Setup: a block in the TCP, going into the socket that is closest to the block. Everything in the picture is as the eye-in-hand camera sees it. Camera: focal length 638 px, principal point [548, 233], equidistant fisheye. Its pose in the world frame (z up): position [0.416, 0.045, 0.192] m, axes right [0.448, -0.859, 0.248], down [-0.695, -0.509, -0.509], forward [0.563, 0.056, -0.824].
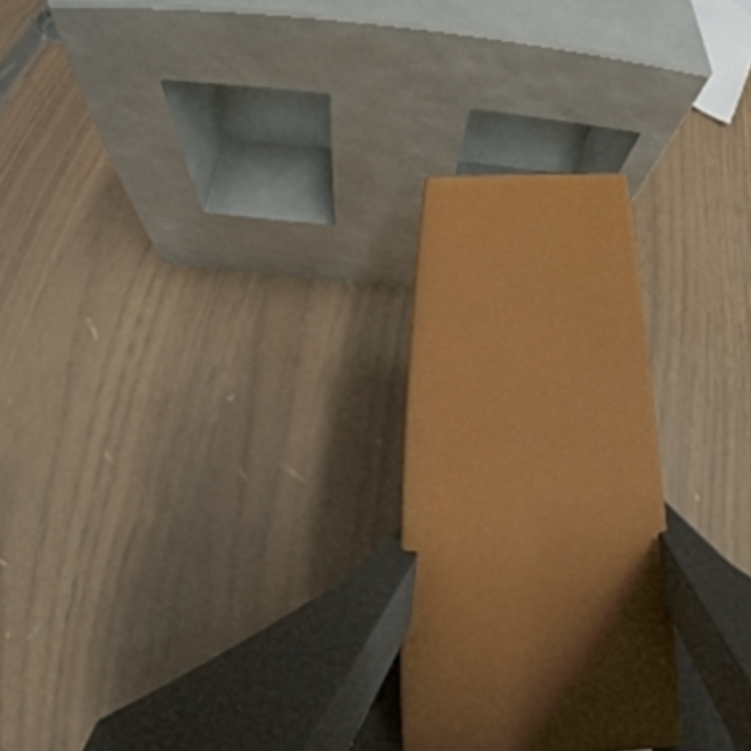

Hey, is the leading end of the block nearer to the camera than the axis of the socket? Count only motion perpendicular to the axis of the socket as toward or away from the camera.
yes
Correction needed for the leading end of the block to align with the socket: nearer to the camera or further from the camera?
further
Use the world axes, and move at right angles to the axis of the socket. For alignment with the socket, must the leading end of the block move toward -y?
yes
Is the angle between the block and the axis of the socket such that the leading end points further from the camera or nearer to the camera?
further
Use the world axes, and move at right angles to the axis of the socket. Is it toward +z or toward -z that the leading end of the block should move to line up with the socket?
-z
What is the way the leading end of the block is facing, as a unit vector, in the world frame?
[0.87, 0.49, -0.05]
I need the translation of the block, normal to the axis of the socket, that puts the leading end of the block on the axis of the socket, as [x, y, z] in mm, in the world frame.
[1.7, -2.9, -8.4]
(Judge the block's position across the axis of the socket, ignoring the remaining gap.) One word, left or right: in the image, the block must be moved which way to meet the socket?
right
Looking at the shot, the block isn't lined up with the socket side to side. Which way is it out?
Left
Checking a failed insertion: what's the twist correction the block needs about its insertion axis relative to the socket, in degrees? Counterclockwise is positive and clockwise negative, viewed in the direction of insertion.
-14°
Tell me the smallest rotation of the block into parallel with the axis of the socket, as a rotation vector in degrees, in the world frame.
[1, -2, 1]
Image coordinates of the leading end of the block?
[527, 247]
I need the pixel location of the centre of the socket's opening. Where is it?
[530, 188]
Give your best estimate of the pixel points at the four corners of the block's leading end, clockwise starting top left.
[424, 174], [626, 169], [603, 300], [454, 304]
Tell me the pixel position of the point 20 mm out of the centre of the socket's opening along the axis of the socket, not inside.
[533, 257]
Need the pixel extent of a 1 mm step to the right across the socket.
3.9
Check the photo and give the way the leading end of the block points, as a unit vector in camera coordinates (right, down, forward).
[-0.04, -0.83, 0.56]
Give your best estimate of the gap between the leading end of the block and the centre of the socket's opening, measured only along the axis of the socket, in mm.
22.2 mm
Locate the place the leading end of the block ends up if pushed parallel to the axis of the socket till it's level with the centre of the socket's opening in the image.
[525, 167]
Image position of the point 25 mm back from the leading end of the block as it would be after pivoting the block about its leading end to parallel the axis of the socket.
[530, 352]
